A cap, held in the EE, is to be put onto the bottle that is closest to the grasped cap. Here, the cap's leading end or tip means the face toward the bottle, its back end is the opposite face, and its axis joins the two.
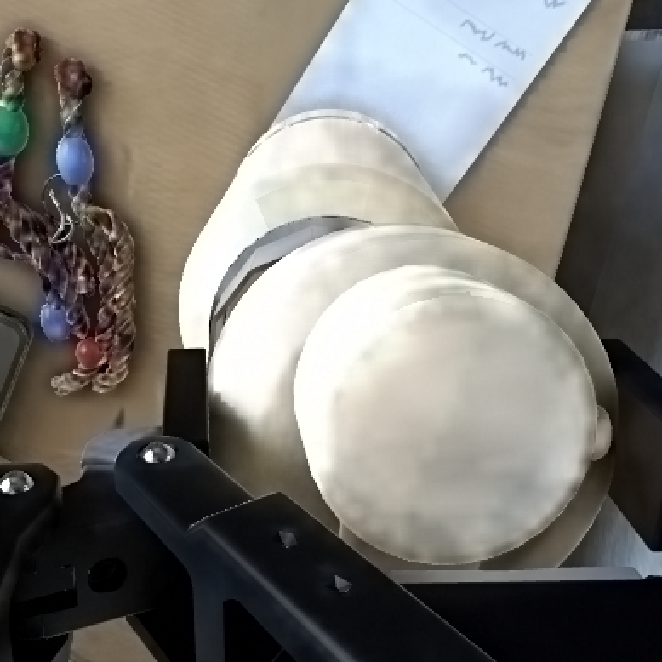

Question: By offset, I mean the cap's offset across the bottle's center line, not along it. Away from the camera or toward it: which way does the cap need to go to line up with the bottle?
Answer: away
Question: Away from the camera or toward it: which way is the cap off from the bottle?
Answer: toward
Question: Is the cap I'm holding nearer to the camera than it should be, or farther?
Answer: It's nearer than it should be.
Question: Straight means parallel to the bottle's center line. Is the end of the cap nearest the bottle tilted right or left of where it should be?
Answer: left
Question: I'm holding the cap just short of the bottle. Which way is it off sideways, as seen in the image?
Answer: Right.
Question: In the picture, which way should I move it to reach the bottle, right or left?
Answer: left
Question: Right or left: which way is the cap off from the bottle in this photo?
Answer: It's off to the right.
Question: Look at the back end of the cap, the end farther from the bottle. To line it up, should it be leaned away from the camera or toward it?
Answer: Away
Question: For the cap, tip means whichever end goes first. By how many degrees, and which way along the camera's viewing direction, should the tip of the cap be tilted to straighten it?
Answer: 5° toward the camera
